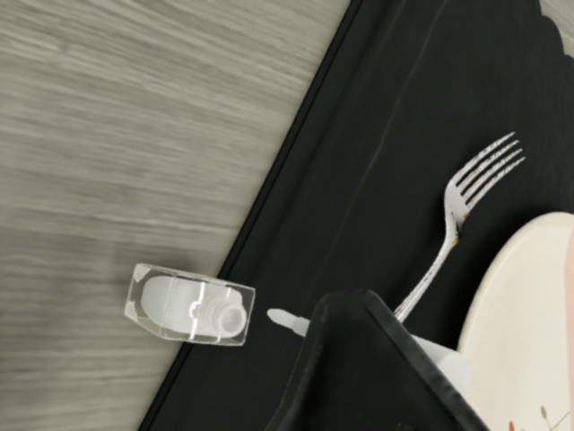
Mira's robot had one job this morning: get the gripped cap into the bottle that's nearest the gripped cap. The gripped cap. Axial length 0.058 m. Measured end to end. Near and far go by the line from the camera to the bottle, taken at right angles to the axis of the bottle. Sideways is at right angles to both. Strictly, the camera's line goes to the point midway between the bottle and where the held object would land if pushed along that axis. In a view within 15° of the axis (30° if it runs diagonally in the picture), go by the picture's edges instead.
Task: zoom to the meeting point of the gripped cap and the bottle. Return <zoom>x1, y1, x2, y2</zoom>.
<zoom>180, 220, 320, 360</zoom>
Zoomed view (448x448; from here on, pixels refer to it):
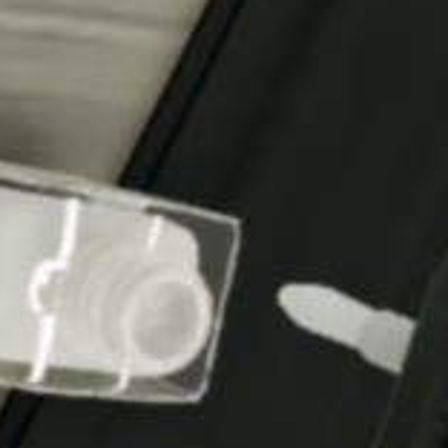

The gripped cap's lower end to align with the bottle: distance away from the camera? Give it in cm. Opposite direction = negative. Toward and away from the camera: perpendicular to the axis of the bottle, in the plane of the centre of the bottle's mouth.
-0.02

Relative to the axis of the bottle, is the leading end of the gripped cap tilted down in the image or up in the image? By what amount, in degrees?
up, 3°

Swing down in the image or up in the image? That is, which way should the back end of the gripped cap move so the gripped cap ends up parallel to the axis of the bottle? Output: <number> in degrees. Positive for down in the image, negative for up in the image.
-3

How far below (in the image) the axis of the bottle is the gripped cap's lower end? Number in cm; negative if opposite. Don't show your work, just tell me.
-0.58

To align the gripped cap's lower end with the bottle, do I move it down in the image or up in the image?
down
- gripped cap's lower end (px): (289, 295)
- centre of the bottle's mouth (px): (167, 321)
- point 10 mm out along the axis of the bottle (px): (227, 344)
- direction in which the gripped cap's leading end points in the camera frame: [-0.62, -0.13, 0.77]

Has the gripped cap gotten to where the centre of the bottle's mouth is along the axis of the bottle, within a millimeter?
no
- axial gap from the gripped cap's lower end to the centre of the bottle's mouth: 1.58 cm
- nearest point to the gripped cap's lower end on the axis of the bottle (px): (264, 359)
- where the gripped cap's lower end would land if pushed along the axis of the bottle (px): (191, 262)
